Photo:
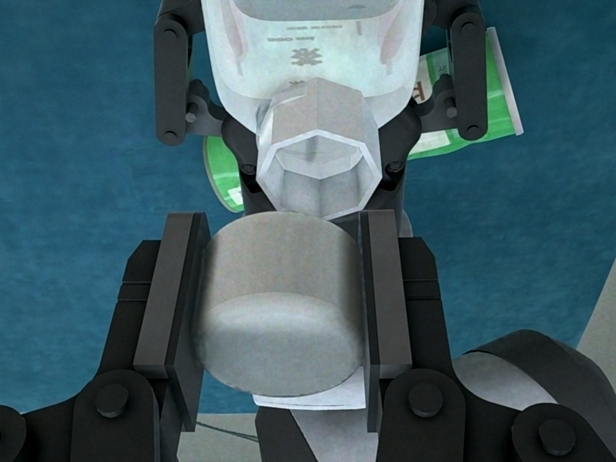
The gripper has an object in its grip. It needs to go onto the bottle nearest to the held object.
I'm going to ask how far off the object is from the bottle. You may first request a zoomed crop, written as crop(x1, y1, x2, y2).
crop(140, 60, 500, 420)
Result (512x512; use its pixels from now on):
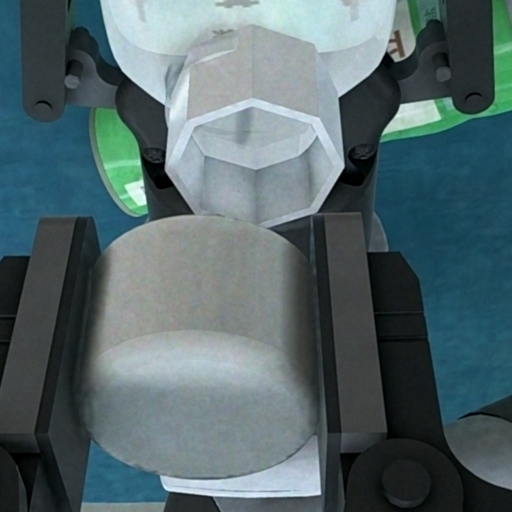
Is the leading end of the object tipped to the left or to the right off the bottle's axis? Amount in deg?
0°
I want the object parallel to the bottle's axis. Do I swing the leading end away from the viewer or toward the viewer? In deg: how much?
0°
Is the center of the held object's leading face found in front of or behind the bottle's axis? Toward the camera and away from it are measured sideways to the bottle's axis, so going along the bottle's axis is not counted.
behind
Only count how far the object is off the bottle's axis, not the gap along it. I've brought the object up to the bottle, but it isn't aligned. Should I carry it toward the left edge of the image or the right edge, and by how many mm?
The right edge, 6.7 mm
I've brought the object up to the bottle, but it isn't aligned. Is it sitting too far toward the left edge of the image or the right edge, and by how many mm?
The left edge, 6.7 mm
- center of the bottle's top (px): [254, 169]
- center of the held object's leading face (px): [204, 294]
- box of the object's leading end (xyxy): [90, 213, 319, 363]
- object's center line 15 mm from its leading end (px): [199, 381]
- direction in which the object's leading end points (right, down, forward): [0.02, -0.73, 0.69]
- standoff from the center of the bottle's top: 18.2 mm
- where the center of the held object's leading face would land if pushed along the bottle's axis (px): [208, 203]
